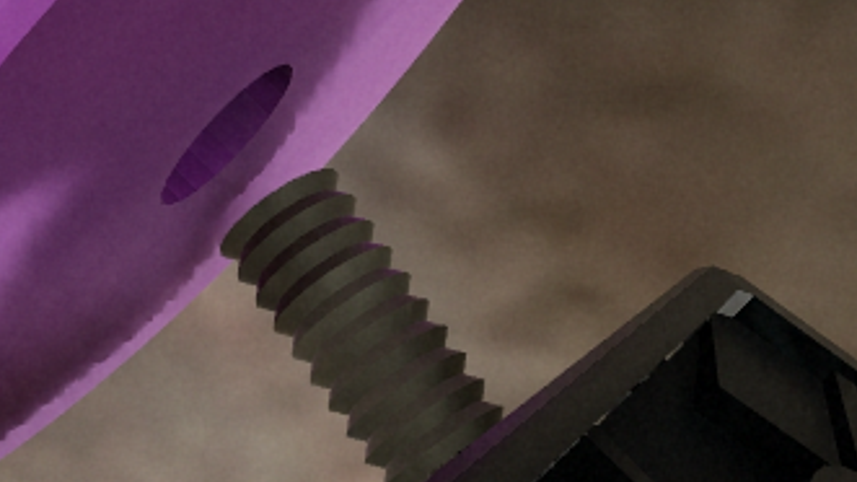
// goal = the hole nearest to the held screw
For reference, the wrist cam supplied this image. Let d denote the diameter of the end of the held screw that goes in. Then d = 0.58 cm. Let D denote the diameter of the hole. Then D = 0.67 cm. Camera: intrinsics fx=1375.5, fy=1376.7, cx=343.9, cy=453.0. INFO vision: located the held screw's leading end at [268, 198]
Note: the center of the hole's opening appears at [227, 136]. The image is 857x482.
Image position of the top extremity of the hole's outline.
[292, 66]
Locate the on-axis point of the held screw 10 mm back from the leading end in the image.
[407, 397]
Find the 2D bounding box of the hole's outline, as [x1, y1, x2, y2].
[161, 64, 292, 204]
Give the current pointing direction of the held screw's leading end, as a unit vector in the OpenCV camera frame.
[-0.56, -0.82, 0.13]
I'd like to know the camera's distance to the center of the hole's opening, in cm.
5.1 cm
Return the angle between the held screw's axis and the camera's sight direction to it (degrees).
72 degrees
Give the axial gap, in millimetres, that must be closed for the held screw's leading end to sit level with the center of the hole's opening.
1.5 mm
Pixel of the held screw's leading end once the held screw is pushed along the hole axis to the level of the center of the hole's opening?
[243, 173]
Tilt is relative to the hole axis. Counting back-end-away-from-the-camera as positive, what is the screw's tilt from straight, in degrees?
-9 degrees
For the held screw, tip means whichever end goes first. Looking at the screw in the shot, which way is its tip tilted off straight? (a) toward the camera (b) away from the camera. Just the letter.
b
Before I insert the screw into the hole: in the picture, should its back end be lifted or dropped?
Lifted
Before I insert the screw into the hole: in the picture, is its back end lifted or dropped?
Dropped
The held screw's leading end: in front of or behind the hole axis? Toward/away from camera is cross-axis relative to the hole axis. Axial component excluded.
Behind
